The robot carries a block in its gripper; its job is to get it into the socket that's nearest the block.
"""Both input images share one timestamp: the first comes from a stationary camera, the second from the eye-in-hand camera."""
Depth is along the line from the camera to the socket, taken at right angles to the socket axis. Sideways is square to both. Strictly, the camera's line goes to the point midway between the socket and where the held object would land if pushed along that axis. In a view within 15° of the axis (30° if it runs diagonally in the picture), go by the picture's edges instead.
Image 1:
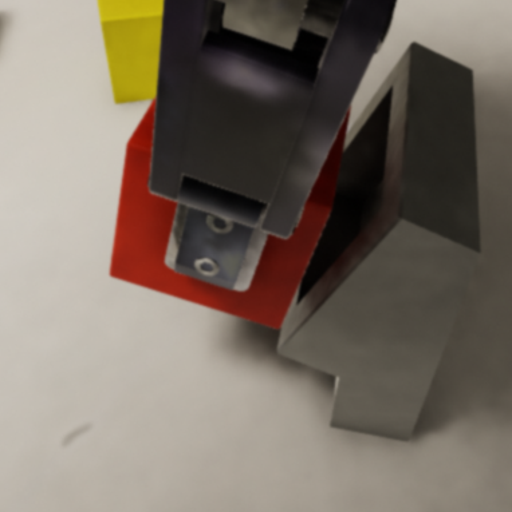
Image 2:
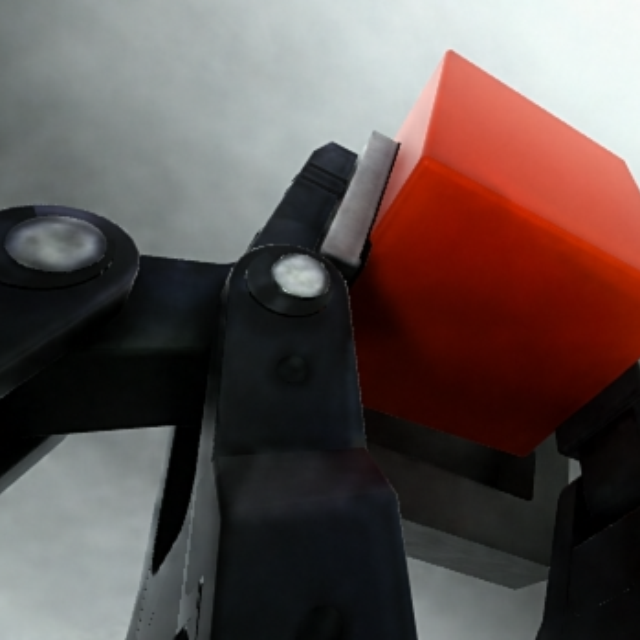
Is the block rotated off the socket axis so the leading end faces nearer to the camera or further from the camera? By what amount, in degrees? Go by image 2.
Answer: nearer, 10 degrees
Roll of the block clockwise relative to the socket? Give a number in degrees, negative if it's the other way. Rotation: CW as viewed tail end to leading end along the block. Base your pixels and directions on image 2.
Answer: -5
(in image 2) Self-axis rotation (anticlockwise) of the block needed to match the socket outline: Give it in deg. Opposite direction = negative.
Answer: -5
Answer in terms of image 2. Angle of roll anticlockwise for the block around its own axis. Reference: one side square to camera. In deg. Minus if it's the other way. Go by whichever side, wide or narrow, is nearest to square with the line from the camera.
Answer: 23
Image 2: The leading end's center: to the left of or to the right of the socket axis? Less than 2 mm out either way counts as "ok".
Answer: left
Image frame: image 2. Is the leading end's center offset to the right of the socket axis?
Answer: no
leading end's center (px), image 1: [317, 210]
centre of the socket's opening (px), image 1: [344, 194]
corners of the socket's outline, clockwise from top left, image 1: [393, 84], [380, 209], [296, 306], [319, 184]
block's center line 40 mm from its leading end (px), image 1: [180, 166]
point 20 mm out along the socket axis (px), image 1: [283, 167]
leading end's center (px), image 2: [427, 322]
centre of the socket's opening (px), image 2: [453, 354]
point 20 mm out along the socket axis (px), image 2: [495, 313]
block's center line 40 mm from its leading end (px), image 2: [529, 195]
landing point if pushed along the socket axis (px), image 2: [413, 338]
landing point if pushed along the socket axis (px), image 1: [341, 220]
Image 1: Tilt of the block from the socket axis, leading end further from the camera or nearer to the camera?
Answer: nearer
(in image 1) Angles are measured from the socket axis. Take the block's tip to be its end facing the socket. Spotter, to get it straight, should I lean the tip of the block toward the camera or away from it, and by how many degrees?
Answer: Away from the camera, 8°
